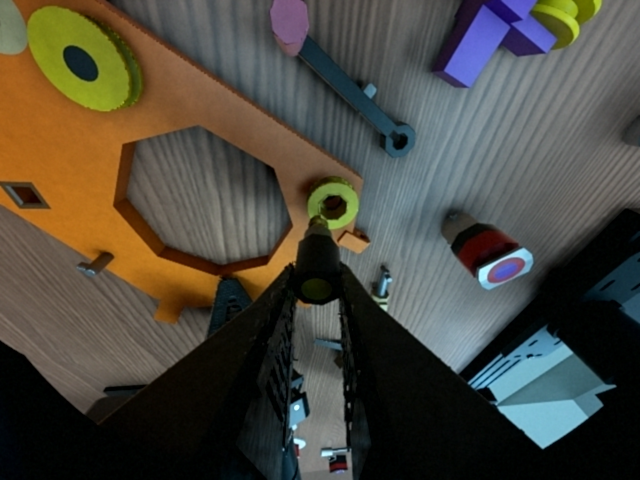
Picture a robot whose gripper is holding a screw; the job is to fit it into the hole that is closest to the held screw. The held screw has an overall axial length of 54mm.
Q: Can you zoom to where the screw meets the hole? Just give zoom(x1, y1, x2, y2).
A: zoom(250, 170, 360, 280)
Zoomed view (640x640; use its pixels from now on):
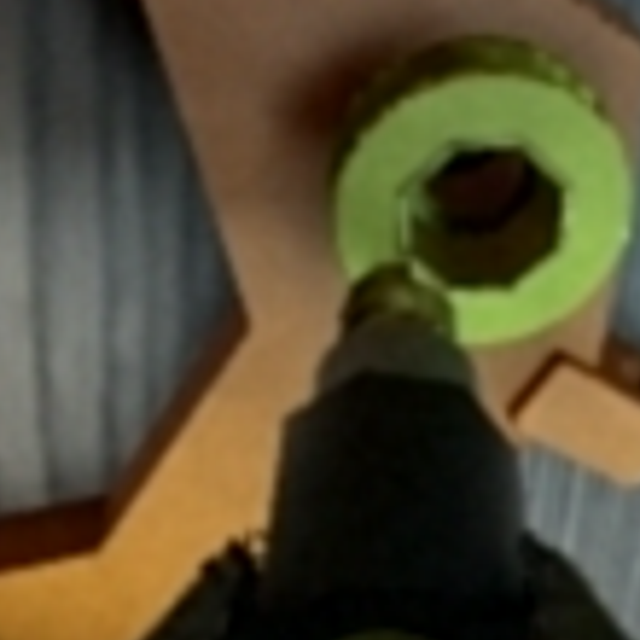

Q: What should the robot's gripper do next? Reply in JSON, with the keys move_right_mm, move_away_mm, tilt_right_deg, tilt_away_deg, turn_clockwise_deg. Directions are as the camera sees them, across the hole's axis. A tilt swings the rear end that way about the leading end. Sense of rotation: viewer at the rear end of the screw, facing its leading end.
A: {"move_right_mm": 11.0, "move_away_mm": -0.5, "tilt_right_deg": 6, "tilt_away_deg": 2, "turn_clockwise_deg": 0}
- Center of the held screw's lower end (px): (398, 304)
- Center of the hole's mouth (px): (483, 220)
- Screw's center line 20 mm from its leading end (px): (395, 417)
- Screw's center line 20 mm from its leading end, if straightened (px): (417, 418)
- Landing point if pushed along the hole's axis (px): (389, 247)
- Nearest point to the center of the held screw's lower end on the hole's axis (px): (500, 276)
